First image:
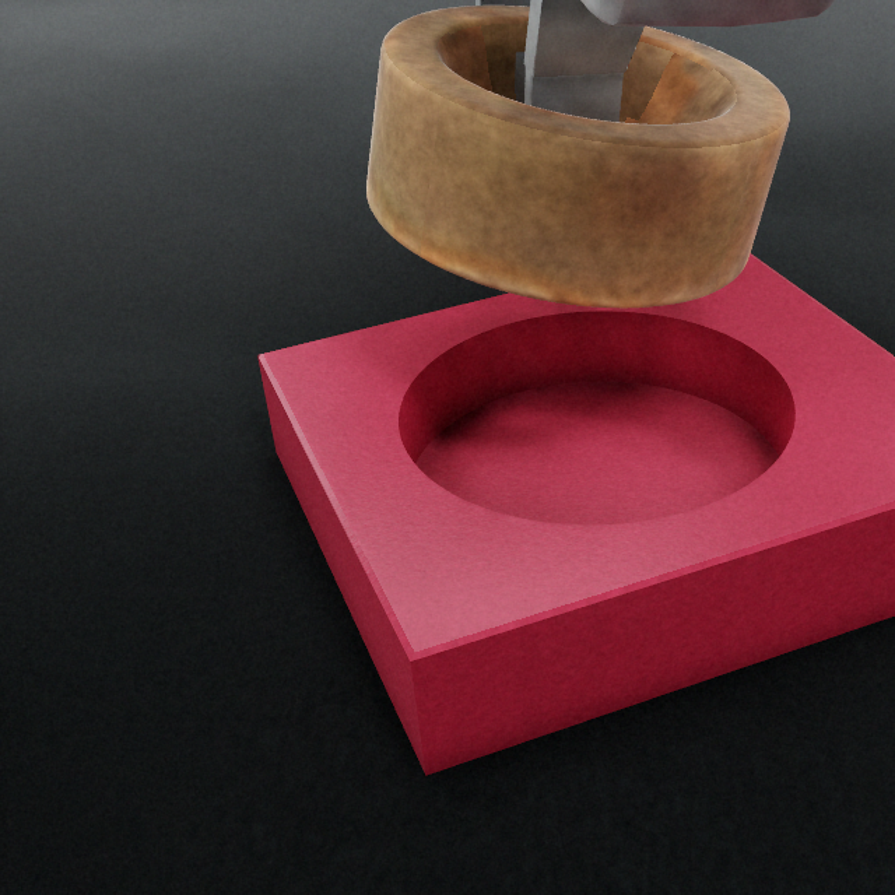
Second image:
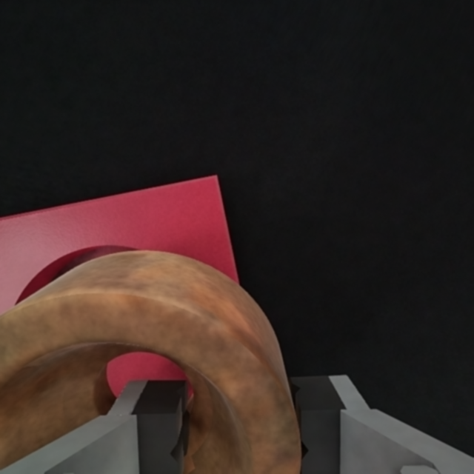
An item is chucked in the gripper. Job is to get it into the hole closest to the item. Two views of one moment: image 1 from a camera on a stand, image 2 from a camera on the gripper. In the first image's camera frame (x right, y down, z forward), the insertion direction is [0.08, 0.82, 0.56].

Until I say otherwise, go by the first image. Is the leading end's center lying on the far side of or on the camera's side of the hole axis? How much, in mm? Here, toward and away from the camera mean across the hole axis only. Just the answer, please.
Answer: far side, 22.3 mm
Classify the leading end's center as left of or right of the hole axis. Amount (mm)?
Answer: left, 6.2 mm
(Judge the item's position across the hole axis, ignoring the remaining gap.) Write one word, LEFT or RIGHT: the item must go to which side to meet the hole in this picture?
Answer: RIGHT
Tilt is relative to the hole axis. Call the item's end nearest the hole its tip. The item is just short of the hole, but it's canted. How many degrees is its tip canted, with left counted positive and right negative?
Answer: +12°
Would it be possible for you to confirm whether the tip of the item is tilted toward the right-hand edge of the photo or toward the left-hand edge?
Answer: It is tilted toward the left-hand edge.
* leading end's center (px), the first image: (556, 218)
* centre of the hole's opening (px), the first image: (593, 404)
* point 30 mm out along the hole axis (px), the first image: (590, 270)
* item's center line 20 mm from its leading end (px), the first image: (575, 123)
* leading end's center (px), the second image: (152, 375)
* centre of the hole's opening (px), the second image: (109, 346)
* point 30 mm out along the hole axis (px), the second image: (74, 379)
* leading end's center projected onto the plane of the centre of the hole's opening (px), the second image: (169, 342)
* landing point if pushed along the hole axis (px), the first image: (561, 350)
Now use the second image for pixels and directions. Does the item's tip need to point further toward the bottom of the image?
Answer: Yes
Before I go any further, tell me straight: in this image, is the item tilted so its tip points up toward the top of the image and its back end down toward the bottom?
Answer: Yes
